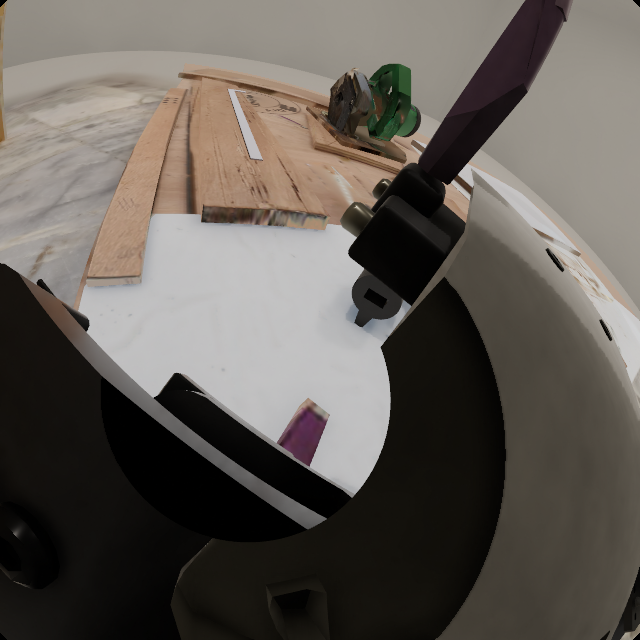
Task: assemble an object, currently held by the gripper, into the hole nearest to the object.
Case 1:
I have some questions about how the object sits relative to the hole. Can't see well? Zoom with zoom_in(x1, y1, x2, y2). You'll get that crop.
zoom_in(200, 230, 480, 510)
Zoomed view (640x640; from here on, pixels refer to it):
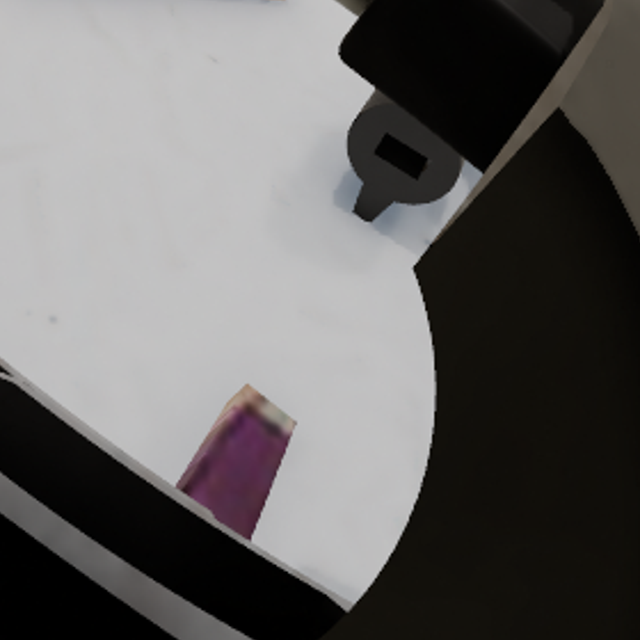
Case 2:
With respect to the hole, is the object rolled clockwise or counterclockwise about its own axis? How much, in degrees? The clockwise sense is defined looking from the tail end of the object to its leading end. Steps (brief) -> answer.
Across its leading end, its midline runs from (236, 392) to (286, 428)
Matched to the hole, that would run from (234, 394) to (289, 426)
So it's rolled about 8° clockwise
So: Clockwise, 8°
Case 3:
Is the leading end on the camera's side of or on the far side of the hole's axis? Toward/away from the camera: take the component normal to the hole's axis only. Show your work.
Leading end at (262, 410), hole at (402, 156)
Gap along the axis ≈ 106.9 mm
Pushed straight in, it lands at (405, 149)
Its miss has a component of 7.6 px towards the camera
Scale that way ≈ 2.47 px/mm
Offset = 7.6 / 2.47 = 3.1 mm
So: Camera's side
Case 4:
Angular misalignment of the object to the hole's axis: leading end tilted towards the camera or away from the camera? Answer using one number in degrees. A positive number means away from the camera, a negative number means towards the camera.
+12
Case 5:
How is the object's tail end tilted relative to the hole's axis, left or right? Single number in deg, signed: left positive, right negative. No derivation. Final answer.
-2
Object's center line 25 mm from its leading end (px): (219, 495)
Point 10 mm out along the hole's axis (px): (393, 173)
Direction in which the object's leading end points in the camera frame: [0.32, -0.46, 0.83]
